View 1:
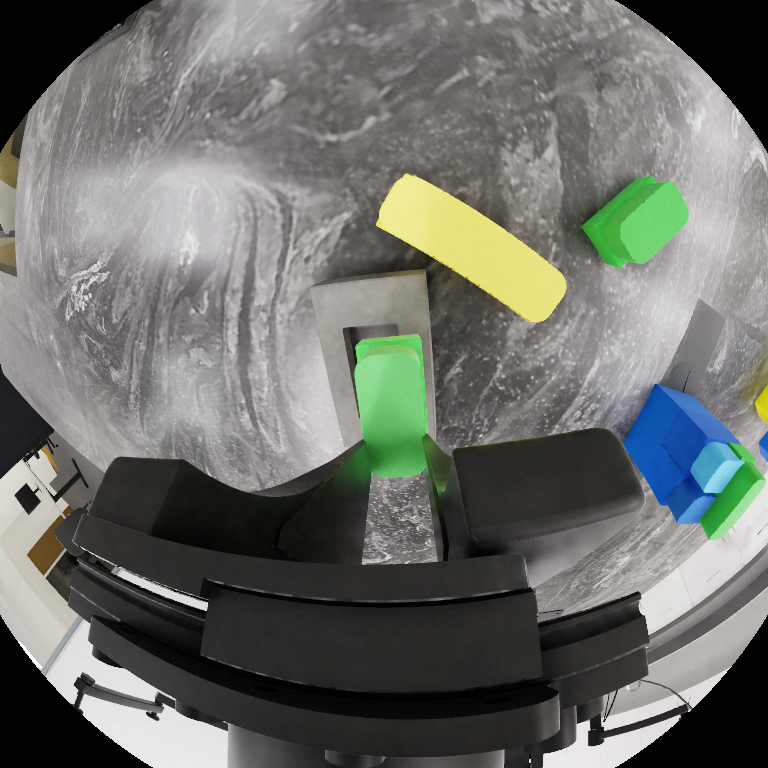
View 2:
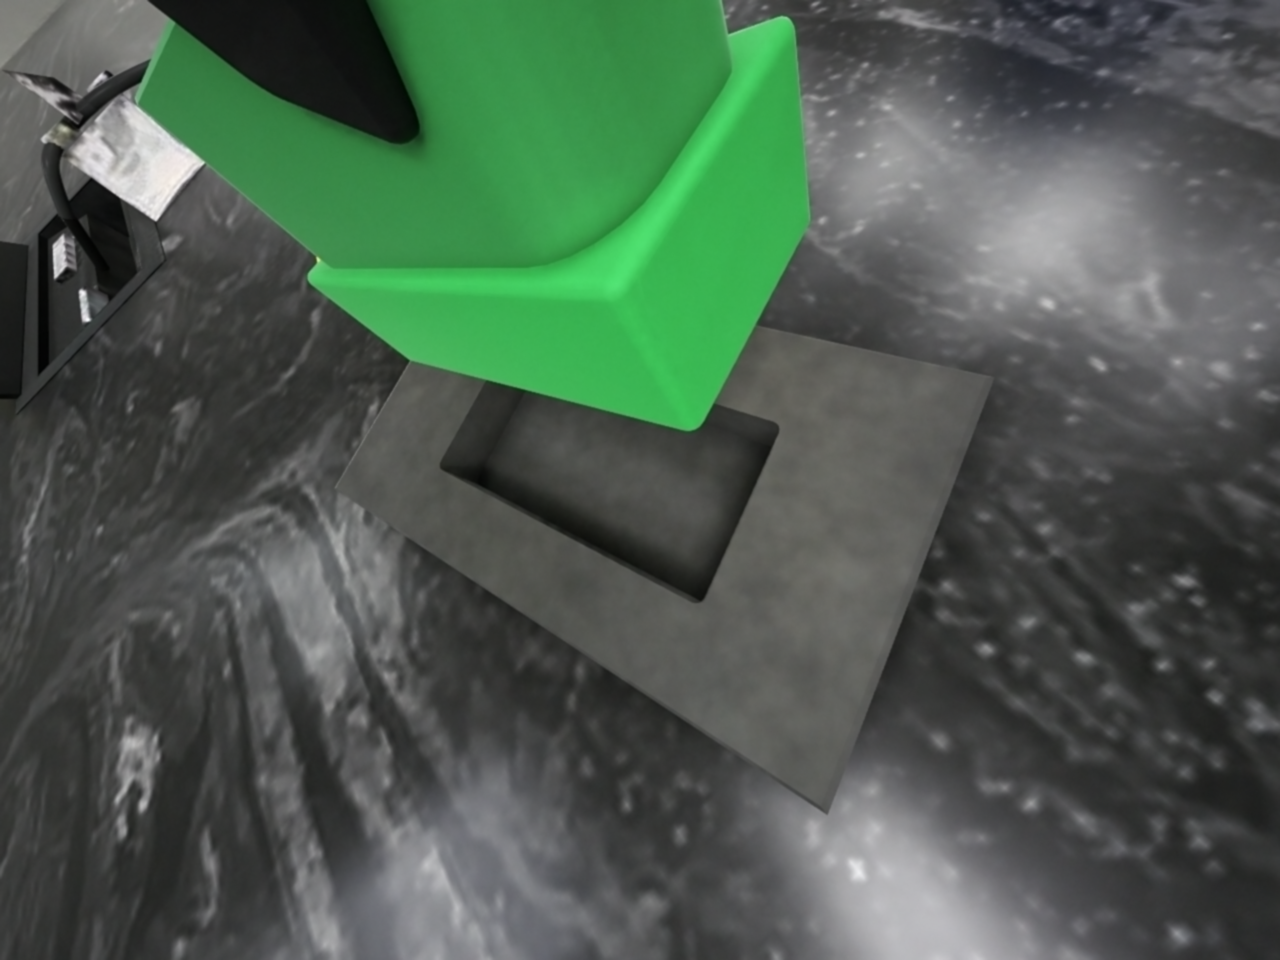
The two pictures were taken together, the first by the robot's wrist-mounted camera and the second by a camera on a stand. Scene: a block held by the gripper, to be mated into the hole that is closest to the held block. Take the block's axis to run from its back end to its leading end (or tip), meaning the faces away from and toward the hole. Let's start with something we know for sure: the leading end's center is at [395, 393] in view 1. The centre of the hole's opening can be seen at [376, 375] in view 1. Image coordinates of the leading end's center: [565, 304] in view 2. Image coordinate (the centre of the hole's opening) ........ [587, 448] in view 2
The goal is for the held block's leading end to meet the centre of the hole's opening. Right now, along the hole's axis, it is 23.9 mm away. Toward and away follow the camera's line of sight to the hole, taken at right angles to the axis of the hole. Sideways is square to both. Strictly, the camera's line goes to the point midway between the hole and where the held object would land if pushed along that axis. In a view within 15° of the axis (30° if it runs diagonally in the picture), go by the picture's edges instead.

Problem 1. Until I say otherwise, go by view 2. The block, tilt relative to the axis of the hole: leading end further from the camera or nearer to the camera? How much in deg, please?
Nearer, 12 degrees
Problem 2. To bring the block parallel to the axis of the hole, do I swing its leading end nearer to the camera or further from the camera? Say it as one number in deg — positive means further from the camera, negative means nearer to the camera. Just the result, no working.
12
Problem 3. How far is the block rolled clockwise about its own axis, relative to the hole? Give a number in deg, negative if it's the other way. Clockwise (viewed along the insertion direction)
0
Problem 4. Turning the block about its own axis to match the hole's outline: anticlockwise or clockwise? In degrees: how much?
0 degrees
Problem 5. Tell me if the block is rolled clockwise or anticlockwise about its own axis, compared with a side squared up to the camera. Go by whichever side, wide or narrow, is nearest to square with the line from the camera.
Anticlockwise
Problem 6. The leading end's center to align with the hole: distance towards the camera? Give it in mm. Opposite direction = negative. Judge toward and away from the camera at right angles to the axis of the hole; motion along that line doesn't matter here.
6.2
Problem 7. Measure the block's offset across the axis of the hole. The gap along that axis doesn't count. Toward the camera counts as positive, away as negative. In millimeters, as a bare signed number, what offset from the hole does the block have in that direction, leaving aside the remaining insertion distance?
-6.2
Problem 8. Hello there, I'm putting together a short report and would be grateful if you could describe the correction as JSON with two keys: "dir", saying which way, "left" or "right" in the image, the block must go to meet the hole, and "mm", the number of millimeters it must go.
{"dir": "left", "mm": 14.1}
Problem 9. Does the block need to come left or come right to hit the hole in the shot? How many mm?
Left, 14.1 mm
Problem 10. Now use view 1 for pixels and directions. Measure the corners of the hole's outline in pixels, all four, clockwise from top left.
[342, 327], [397, 323], [407, 418], [359, 418]
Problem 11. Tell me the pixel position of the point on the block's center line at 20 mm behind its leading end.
[394, 405]
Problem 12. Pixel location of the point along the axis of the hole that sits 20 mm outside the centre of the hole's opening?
[370, 390]
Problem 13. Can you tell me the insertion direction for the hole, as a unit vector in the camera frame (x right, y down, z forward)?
[0.16, -0.46, 0.87]
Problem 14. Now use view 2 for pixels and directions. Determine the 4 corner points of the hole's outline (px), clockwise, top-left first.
[508, 340], [782, 424], [700, 607], [437, 467]
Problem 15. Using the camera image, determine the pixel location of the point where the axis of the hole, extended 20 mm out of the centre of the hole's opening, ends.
[532, 403]
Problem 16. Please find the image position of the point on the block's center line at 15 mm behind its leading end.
[497, 209]
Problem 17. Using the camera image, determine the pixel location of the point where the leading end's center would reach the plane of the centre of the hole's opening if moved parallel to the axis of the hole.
[620, 382]
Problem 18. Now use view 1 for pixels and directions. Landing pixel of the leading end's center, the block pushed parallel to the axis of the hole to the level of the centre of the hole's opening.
[400, 374]
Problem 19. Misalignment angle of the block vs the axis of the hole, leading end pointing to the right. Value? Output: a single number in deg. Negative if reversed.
-1
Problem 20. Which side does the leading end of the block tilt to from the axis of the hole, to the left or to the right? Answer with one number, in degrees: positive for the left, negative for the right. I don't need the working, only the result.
1
